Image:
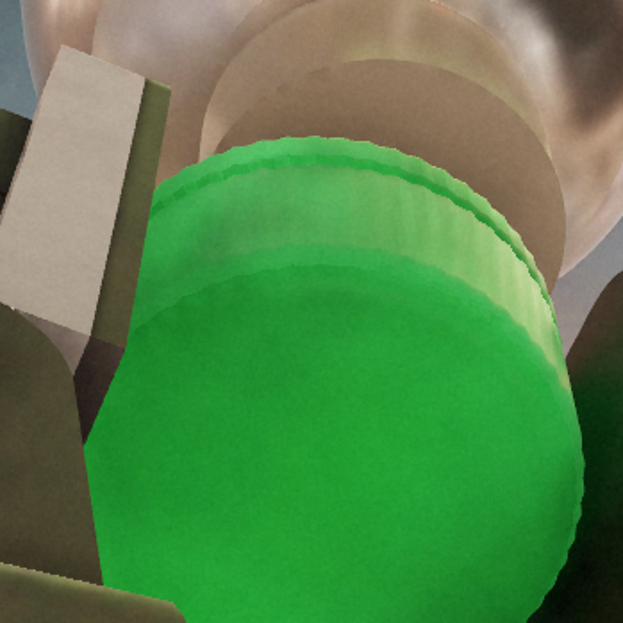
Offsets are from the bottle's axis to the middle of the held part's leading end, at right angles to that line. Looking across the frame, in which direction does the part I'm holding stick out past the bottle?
To the left.

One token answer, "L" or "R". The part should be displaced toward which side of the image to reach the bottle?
R

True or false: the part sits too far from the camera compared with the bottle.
True

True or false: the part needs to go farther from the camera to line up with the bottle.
False
